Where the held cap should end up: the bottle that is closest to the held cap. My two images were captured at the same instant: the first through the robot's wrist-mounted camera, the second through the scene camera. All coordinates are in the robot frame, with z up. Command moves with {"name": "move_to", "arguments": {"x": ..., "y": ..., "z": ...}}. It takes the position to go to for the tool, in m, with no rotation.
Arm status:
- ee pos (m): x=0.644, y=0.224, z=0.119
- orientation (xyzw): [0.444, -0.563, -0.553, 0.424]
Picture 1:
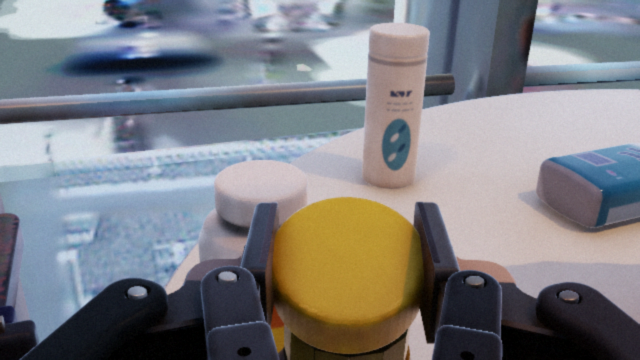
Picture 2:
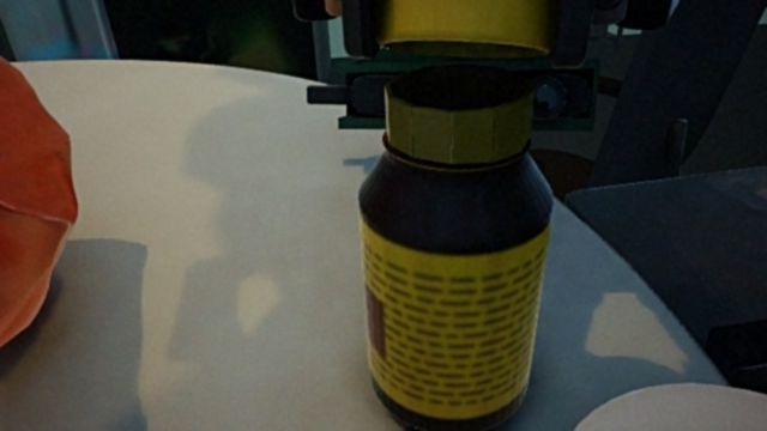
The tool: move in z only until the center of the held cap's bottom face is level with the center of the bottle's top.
{"name": "move_to", "arguments": {"x": 0.644, "y": 0.224, "z": 0.111}}

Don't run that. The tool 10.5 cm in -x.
{"name": "move_to", "arguments": {"x": 0.539, "y": 0.224, "z": 0.119}}
